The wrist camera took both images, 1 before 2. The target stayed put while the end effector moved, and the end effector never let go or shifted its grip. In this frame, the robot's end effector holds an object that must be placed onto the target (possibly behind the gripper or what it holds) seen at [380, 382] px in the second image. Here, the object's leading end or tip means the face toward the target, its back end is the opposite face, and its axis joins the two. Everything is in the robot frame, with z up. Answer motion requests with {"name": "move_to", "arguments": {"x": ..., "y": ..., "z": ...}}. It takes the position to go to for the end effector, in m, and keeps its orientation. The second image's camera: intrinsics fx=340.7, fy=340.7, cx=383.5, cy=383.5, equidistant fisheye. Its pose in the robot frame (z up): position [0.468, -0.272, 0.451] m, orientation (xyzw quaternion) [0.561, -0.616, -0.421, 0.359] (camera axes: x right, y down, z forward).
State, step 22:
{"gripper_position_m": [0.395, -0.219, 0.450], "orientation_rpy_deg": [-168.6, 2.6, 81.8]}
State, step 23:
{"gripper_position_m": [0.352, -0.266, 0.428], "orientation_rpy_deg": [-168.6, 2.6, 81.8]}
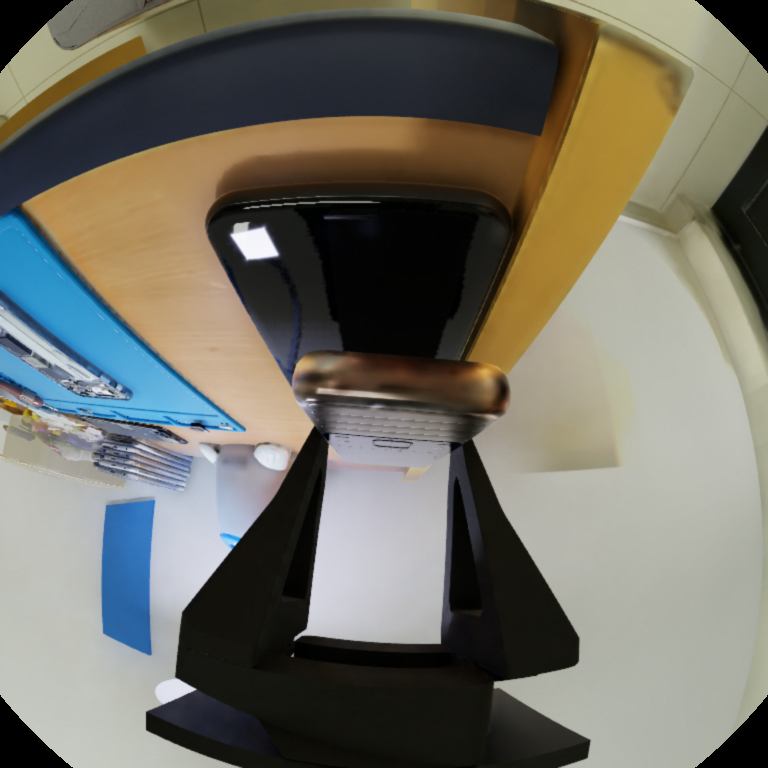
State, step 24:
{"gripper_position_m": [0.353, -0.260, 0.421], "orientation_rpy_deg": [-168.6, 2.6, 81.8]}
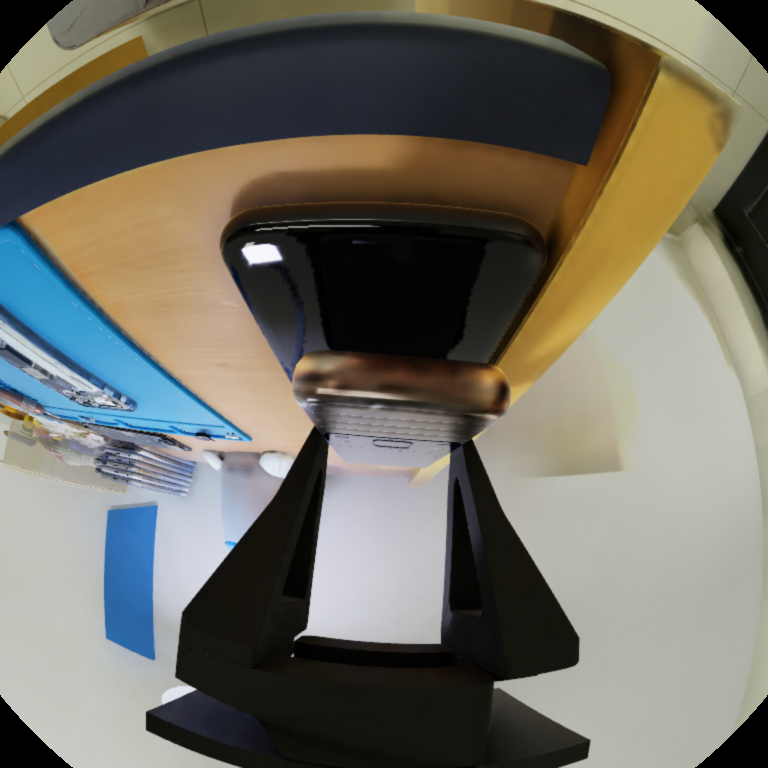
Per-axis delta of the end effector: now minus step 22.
[-0.042, -0.041, -0.029]
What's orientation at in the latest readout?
[-168.6, 2.6, 81.8]
